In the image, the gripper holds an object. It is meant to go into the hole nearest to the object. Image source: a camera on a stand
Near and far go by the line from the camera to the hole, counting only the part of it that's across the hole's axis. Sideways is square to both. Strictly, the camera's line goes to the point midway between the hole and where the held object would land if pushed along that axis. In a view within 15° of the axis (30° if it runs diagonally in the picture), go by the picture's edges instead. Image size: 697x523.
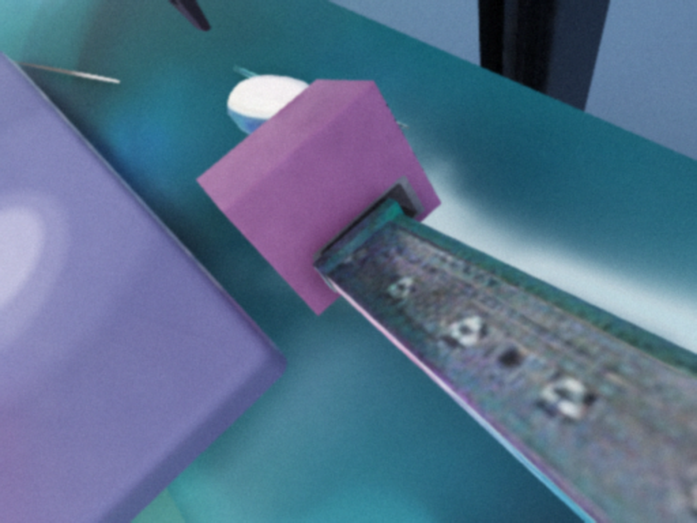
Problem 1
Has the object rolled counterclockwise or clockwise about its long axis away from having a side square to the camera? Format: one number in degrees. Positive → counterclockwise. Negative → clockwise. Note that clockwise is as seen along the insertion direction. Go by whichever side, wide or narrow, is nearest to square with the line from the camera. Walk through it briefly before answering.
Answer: Across its leading end, its midline runs from x=320, y=275 to x=396, y=210
Square to the camera, that would run from x=331, y=284 to x=387, y=199
So it's rolled about 19° clockwise
Answer: -19

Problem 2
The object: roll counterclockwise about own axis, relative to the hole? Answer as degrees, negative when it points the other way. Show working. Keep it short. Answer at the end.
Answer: Across its leading end, its midline runs from x=320, y=275 to x=396, y=210
Matched to the hole, that would run from x=321, y=276 to x=395, y=209
So it's rolled about 2° clockwise
Answer: -2

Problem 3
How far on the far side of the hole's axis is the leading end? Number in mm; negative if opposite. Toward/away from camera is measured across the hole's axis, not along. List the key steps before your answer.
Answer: Leading end at x=359, y=242, hole at x=370, y=232
Gap along the axis ≈ 1.7 mm
Pushed straight in, it lands at x=357, y=240
Its miss has a component of 6.7 px closer to the camera
Scale that way ≈ 2.12 px/mm
Offset = 6.7 / 2.12 = 3.2 mm
Answer: -3.2

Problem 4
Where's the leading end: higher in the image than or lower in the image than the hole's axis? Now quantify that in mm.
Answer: lower, 5.8 mm

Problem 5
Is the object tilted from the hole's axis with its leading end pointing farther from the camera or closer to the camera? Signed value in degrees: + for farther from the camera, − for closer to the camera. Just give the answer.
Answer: -1

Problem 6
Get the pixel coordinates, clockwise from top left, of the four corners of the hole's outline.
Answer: x=319, y=253, x=399, y=181, x=417, y=212, x=342, y=281

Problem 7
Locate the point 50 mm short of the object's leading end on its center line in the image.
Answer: x=437, y=294

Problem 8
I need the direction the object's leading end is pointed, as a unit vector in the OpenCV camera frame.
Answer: [-0.45, -0.35, 0.82]

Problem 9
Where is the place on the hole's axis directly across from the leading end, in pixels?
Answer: x=372, y=233
